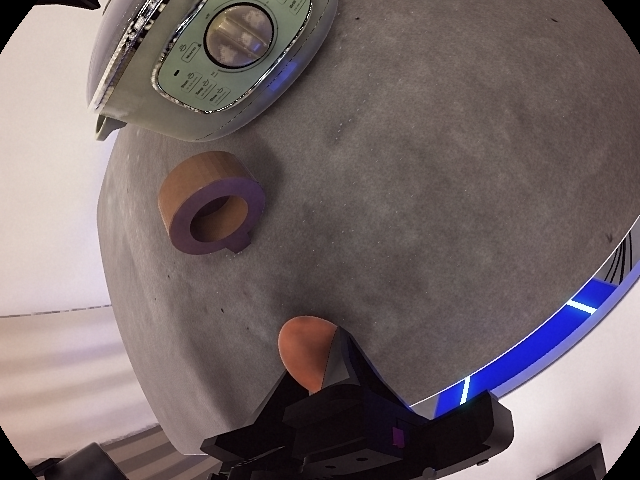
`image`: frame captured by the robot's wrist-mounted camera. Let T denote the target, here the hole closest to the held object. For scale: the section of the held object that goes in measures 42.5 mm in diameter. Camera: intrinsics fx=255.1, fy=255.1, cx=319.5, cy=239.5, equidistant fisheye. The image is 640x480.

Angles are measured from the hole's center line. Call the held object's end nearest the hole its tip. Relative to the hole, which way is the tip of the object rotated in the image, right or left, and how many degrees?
Left, 10 degrees

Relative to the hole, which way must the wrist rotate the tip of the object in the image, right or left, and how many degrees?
Right, 10 degrees

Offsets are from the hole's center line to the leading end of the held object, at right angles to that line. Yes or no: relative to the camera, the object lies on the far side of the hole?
Yes

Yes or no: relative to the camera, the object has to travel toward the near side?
Yes
